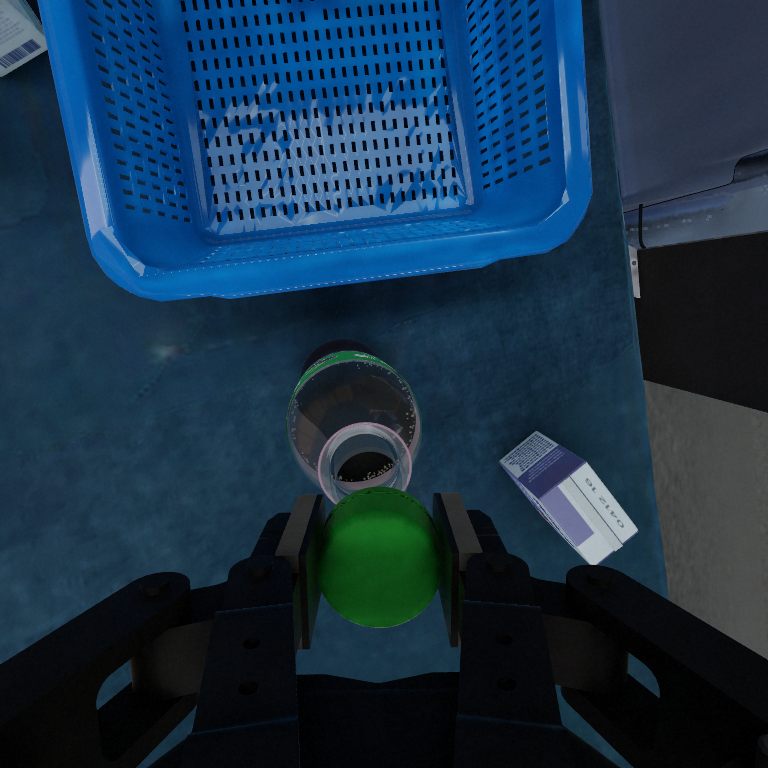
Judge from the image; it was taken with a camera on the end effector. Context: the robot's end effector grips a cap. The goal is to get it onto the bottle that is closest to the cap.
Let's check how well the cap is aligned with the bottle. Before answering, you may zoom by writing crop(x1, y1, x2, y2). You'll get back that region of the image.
crop(300, 400, 520, 620)
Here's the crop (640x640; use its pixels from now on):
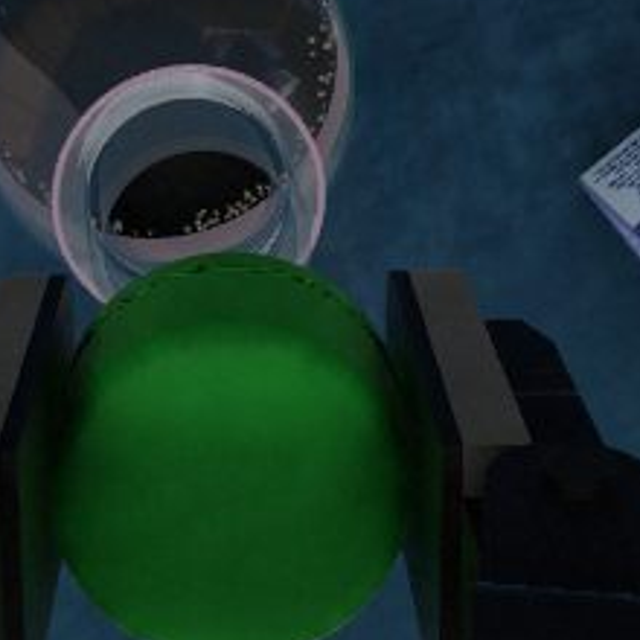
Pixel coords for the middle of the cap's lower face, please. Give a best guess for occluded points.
[231, 412]
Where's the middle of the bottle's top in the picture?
[200, 245]
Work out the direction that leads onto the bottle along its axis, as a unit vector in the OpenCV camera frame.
[-0.11, -0.16, 0.98]
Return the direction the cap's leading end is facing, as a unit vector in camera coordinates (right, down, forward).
[-0.01, -0.16, 0.99]
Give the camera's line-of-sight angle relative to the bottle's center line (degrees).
20°
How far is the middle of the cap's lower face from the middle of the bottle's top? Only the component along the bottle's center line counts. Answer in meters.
0.034 m
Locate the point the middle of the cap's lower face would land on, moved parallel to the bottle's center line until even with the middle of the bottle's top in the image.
[200, 280]
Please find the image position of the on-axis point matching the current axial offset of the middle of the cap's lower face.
[231, 370]
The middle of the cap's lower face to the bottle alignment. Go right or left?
right
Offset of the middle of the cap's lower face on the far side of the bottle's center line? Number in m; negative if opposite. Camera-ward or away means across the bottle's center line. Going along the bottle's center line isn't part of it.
0.004
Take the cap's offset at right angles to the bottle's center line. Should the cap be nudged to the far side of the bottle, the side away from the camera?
No
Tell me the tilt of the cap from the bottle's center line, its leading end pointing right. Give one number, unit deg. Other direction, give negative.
6
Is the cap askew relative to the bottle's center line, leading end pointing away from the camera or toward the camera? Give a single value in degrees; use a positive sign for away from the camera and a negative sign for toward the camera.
1
